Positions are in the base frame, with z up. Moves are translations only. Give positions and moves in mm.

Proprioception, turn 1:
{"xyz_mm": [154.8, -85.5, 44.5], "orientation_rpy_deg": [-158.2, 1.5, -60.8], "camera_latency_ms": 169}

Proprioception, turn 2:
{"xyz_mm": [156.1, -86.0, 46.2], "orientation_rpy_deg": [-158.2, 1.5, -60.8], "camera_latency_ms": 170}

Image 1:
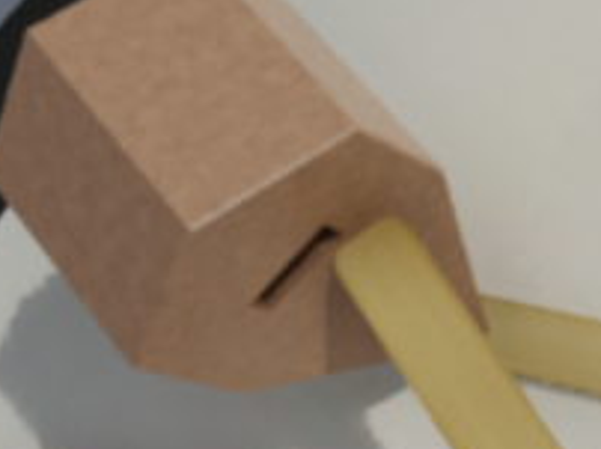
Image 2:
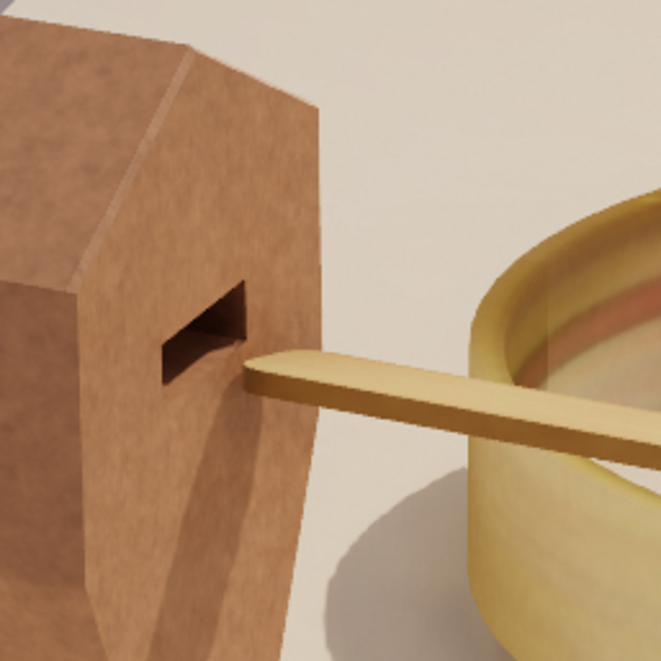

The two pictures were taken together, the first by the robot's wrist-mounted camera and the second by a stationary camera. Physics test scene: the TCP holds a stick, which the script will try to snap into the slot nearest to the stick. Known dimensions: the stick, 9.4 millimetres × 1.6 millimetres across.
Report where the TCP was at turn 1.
[154.8, -85.5, 44.5]
